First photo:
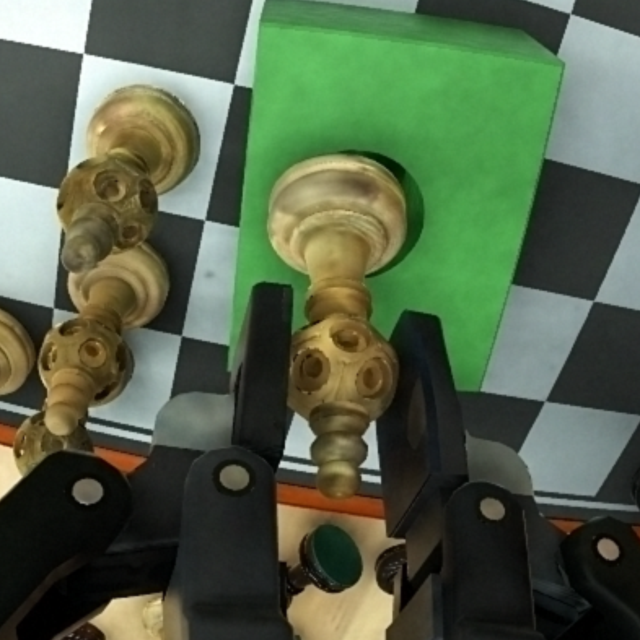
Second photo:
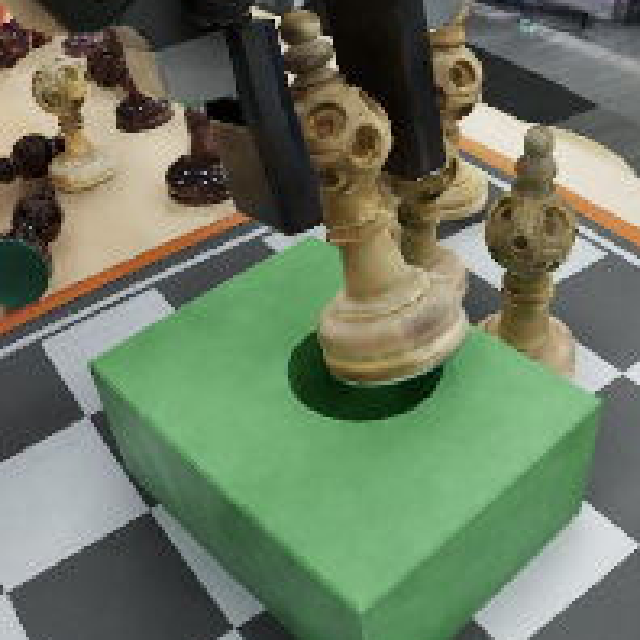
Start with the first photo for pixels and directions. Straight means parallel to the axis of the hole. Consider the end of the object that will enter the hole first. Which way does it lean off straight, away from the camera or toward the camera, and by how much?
Toward the camera, 19°

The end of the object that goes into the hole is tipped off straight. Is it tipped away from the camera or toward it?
toward

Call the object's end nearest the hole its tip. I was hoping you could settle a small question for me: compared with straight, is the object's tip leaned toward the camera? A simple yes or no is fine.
Yes

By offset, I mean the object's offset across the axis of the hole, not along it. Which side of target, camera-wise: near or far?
Near.

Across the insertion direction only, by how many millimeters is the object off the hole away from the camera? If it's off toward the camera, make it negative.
-6.4 mm

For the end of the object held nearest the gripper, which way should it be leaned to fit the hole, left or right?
right

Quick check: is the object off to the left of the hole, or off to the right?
It's off to the left.
